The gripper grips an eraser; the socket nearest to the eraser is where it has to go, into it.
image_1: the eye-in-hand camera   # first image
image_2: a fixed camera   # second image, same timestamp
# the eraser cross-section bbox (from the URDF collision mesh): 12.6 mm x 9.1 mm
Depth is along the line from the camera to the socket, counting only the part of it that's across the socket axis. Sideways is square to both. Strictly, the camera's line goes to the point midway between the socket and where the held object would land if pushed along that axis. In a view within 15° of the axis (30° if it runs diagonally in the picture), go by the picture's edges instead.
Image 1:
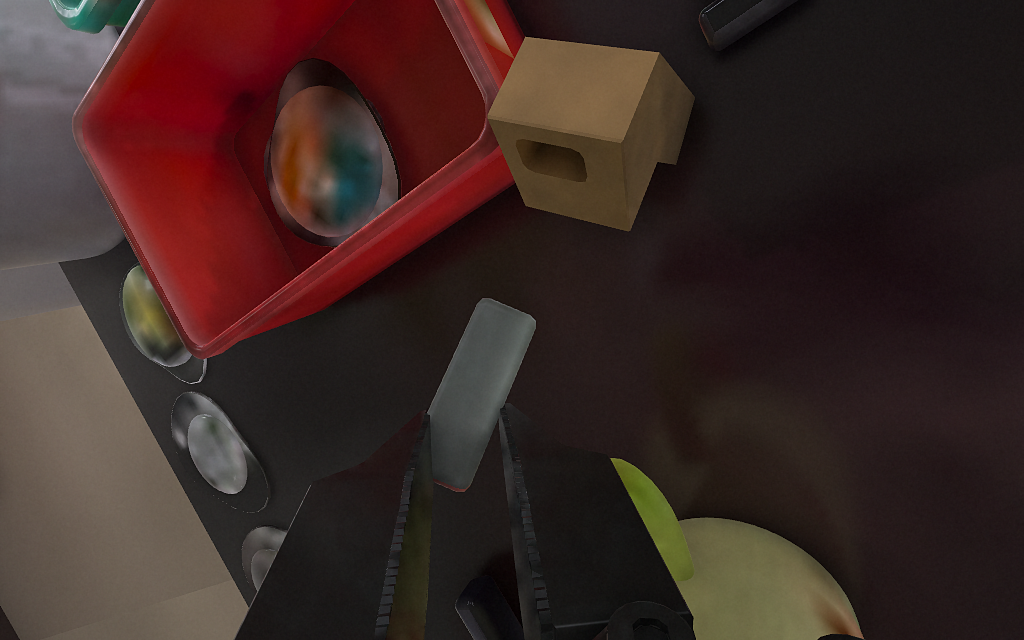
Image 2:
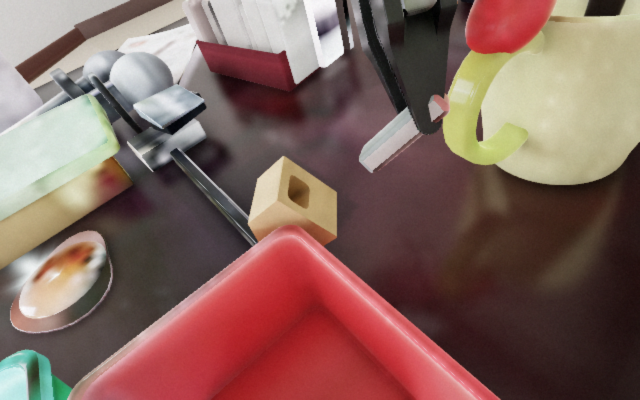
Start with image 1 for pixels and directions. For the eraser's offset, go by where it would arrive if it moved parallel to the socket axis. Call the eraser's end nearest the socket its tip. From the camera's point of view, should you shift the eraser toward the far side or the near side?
The near side
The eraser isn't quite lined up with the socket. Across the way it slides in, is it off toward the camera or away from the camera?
away
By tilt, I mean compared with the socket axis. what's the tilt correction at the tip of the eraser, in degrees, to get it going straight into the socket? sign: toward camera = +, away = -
+4°
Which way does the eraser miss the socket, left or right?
right
